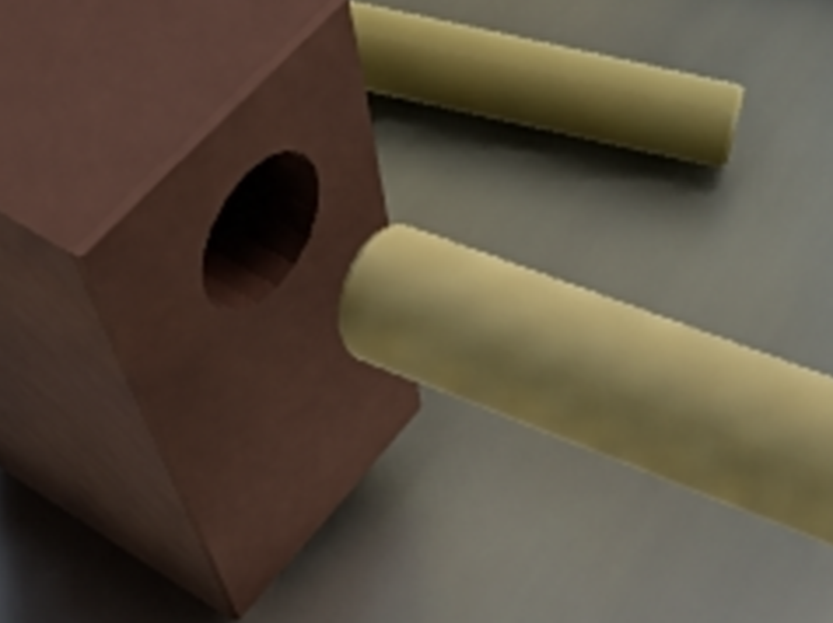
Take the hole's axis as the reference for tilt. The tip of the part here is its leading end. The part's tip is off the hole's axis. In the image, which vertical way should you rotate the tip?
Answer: Up

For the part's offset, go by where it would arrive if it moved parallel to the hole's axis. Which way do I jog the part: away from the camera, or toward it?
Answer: toward

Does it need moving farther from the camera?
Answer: No.

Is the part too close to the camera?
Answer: No.

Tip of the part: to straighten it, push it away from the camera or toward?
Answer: Toward
